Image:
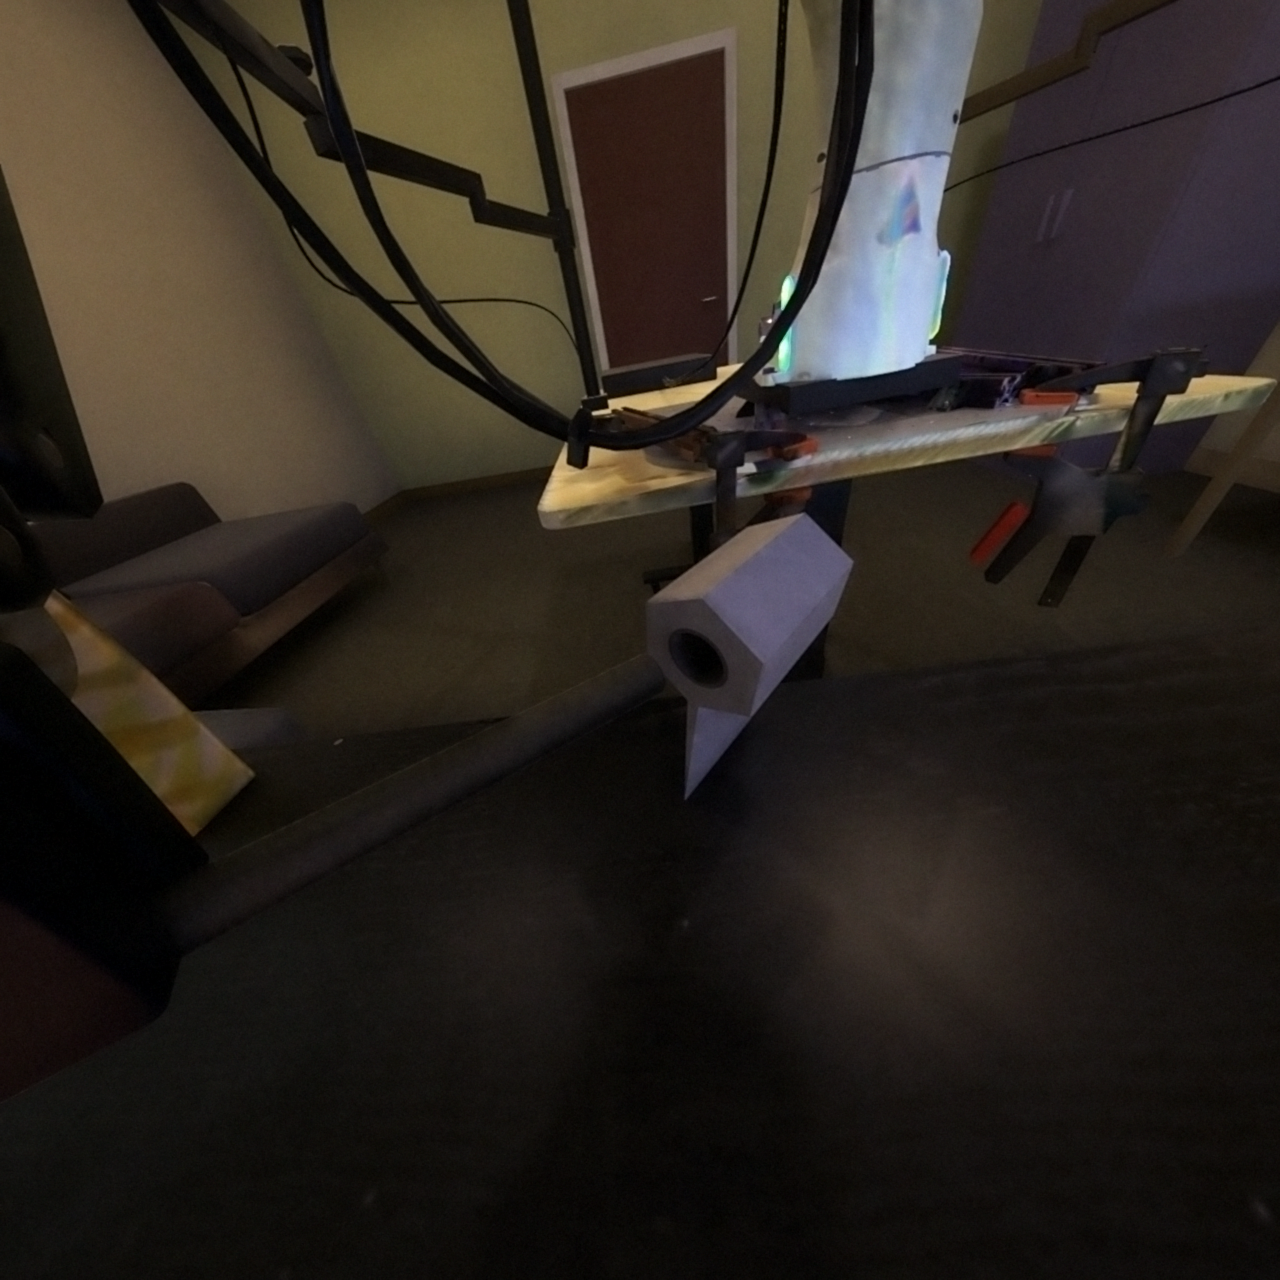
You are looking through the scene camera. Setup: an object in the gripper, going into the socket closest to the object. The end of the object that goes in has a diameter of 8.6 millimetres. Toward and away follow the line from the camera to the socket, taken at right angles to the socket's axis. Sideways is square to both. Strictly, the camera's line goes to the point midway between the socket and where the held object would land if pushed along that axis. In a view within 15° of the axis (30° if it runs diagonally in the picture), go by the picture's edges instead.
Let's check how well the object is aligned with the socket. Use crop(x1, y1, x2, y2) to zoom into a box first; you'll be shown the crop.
crop(450, 520, 790, 860)
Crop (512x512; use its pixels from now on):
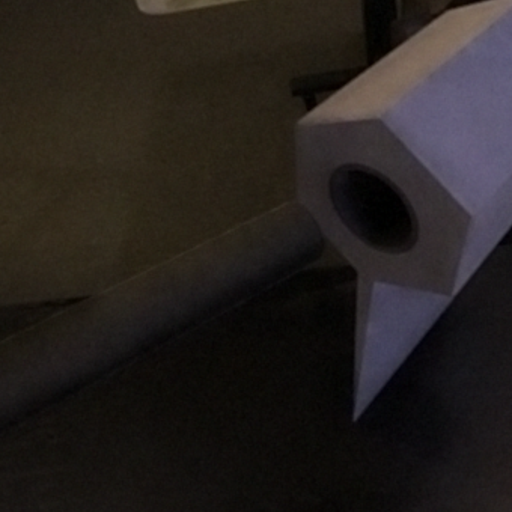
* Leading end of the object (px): (307, 228)
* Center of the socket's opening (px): (371, 209)
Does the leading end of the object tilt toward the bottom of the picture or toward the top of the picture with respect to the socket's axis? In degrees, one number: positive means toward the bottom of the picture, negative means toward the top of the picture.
13
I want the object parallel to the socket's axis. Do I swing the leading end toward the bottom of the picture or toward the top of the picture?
Up
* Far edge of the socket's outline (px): (351, 226)
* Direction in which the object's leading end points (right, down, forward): [0.82, -0.38, 0.44]
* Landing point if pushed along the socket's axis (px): (352, 188)
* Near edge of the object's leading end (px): (318, 217)
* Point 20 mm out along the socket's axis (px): (275, 301)
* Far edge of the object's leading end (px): (298, 239)
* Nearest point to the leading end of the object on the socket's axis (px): (327, 251)
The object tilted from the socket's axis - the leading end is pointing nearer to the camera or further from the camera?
Nearer
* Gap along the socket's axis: 9.8 mm
